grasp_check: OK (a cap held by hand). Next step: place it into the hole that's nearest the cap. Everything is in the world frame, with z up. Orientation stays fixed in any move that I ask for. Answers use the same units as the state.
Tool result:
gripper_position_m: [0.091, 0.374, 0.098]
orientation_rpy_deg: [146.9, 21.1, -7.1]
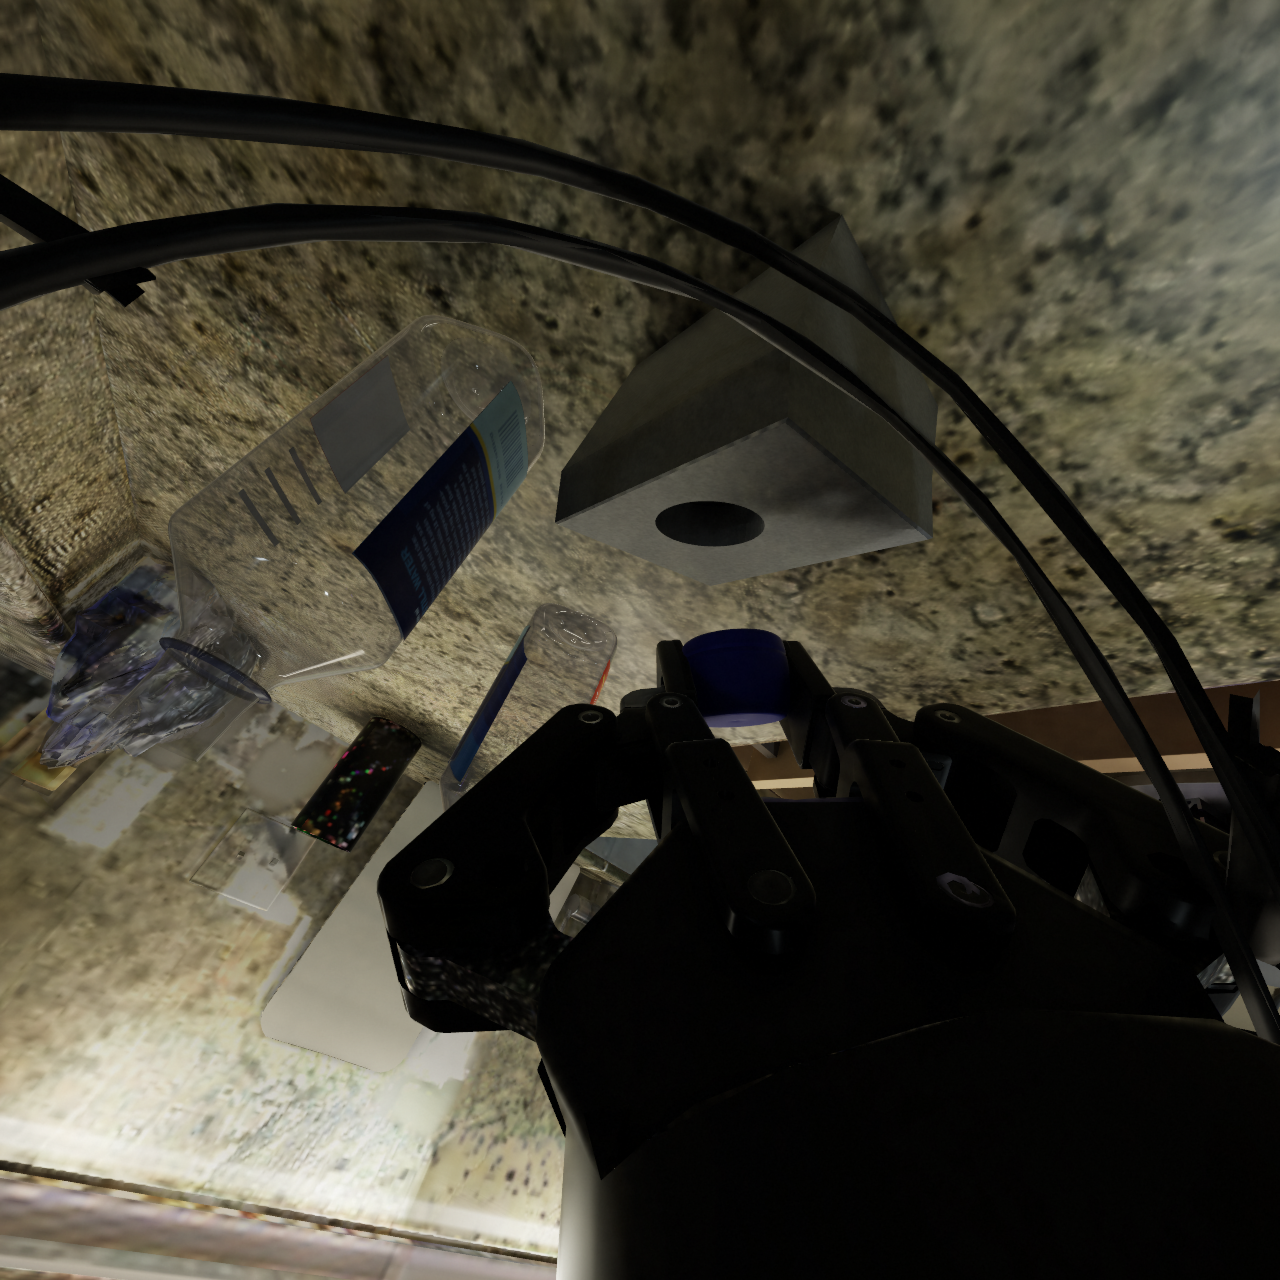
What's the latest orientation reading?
[146.9, 21.1, -7.1]

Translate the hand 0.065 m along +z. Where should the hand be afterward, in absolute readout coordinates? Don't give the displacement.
[0.091, 0.374, 0.163]
